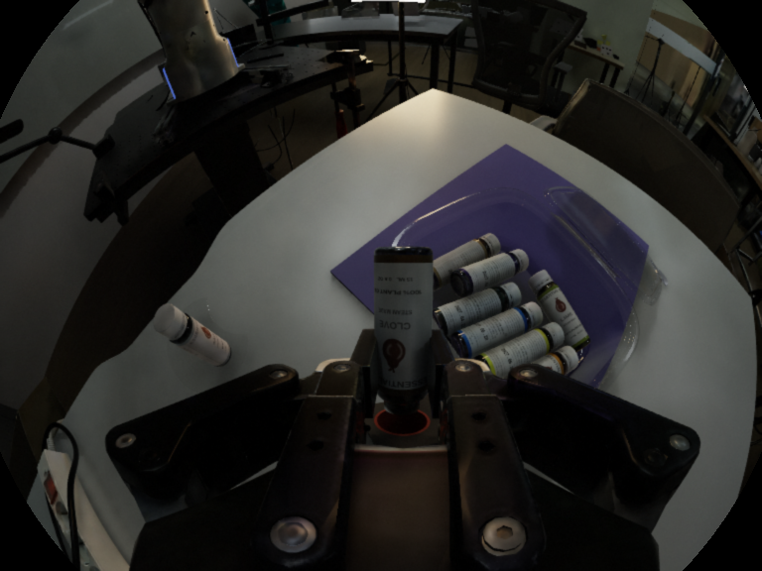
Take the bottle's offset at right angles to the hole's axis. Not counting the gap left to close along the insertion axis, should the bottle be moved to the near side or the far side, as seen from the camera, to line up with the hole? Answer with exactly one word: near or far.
far
